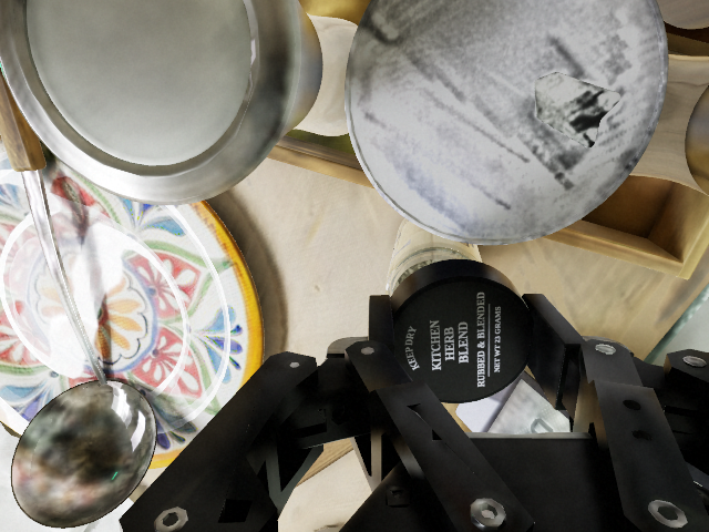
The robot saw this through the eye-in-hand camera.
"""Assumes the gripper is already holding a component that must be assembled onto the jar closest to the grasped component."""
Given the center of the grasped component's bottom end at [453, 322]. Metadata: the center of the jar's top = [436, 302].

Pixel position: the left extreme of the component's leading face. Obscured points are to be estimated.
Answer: [383, 329]
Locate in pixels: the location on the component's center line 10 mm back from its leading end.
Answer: [458, 337]
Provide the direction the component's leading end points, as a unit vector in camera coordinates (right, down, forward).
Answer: [0.02, -0.39, 0.92]
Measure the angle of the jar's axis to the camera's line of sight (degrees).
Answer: 23.8
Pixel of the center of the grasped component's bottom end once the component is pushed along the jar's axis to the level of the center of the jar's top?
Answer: [449, 282]
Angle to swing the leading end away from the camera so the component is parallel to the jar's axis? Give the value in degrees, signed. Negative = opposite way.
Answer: 4.1
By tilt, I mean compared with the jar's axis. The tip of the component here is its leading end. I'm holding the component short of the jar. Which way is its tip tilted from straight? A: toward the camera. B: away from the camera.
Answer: A
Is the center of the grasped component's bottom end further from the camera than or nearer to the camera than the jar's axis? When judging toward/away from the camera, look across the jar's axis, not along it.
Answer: Nearer
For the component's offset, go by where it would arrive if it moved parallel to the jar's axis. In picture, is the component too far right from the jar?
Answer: Yes
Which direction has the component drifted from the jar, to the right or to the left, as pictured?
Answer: It has drifted to the right.
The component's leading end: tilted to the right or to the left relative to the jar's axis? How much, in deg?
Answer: 6.9° left
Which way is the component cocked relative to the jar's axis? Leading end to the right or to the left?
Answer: Left
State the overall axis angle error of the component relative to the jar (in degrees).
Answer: 8.0
